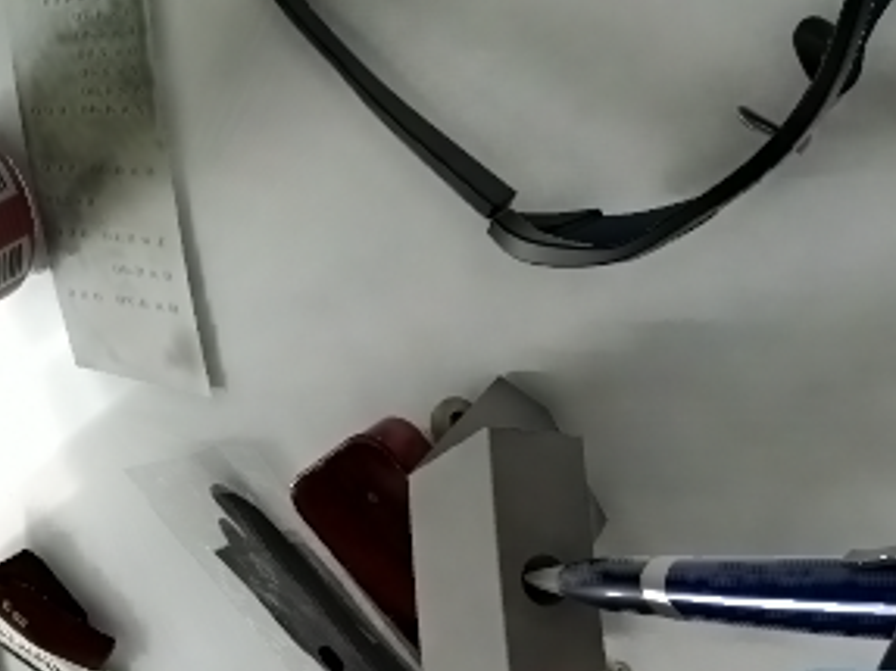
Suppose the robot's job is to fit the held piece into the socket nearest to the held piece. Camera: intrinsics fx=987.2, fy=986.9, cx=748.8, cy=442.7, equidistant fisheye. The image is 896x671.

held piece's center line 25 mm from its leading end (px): (596, 582)
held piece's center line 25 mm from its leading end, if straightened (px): (592, 556)
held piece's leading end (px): (527, 577)
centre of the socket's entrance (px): (545, 580)
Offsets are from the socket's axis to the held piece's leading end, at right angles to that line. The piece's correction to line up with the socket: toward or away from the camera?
Away
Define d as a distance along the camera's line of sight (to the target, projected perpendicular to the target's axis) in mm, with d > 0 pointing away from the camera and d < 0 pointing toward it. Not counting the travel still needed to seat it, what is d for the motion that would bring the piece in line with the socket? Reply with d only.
5.2
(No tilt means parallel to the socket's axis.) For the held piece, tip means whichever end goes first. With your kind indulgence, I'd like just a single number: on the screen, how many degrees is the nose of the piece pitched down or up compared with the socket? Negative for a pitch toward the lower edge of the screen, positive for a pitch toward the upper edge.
+11°
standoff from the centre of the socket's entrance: 2.2 mm
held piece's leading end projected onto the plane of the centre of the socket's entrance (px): (522, 579)
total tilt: 11°
